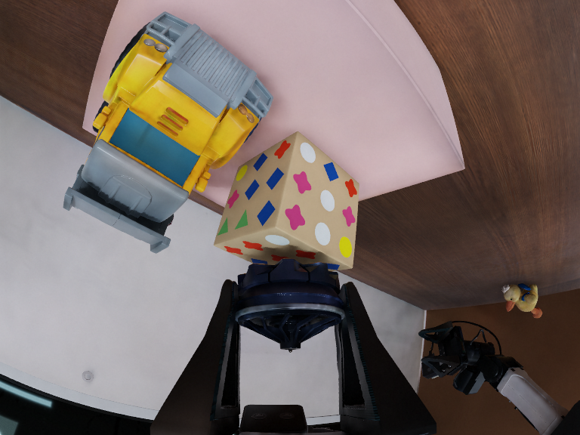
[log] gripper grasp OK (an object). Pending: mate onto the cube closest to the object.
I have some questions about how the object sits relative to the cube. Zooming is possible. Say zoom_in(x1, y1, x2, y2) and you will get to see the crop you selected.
zoom_in(130, 165, 400, 435)
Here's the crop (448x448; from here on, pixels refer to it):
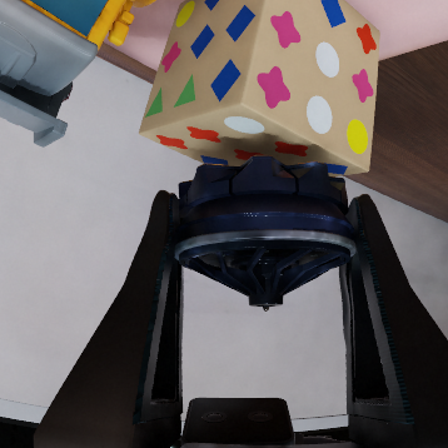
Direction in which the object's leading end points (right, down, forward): [-0.02, -0.85, 0.52]
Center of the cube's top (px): (249, 156)

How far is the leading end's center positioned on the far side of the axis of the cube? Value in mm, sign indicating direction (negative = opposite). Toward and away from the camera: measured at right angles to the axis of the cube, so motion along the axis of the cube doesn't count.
-7.9

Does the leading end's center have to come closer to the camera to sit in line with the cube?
No

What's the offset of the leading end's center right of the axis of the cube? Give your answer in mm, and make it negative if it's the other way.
5.3

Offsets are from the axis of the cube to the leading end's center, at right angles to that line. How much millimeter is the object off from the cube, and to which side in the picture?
5.3 mm to the right
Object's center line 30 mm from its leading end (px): (263, 282)
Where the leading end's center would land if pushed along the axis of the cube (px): (267, 152)
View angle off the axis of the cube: 73°
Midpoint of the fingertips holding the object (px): (265, 201)
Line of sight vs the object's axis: 70°
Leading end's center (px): (261, 183)
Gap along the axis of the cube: 10.0 mm

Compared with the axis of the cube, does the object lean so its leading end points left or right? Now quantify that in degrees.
Left, 11°

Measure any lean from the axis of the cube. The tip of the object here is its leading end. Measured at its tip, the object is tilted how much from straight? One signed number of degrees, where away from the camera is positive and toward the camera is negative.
+6°

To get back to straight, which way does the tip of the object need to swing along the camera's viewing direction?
Toward the camera
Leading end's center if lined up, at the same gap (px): (243, 186)
